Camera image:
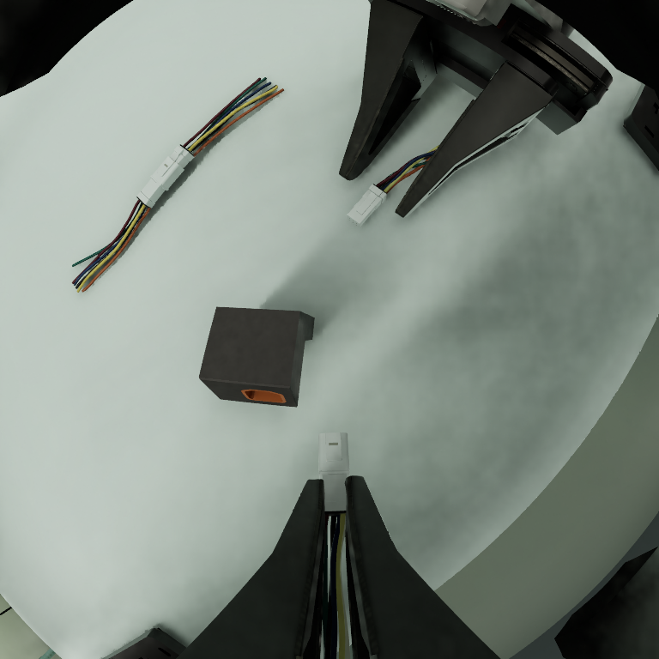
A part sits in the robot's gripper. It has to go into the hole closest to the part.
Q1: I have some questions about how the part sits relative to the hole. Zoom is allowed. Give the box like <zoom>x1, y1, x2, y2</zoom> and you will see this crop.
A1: <zoom>190, 300, 480, 590</zoom>
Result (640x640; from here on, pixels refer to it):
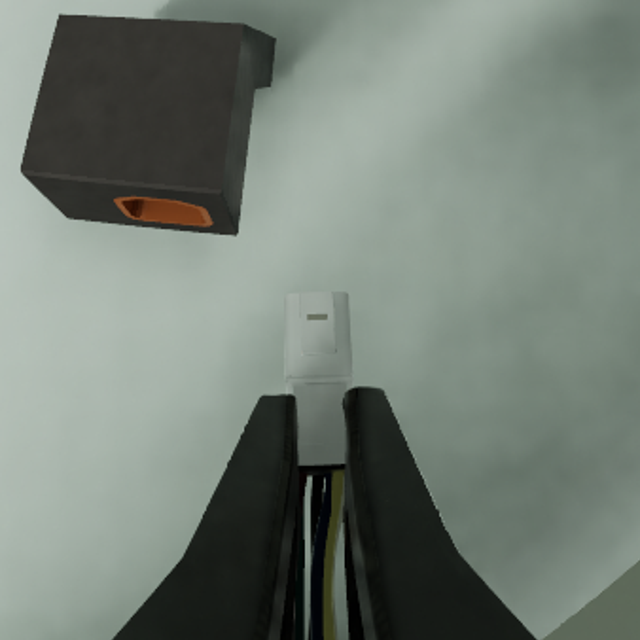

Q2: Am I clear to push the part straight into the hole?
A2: Not yet. Swing the part's tail end 4.5 deg to the left and 12.6 deg further from the camera, pivoting on its leading end. Shift the part 24 mm to the left and 7 mm nearer to the camera. Then push it straight in.
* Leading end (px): [316, 301]
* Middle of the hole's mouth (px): [164, 212]
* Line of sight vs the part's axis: 68.1 deg
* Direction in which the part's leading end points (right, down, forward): [-0.03, -0.77, 0.64]
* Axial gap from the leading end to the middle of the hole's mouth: 10 mm
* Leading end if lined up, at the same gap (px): [155, 275]
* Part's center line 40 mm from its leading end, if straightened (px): [295, 559]
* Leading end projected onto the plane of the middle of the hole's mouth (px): [321, 242]
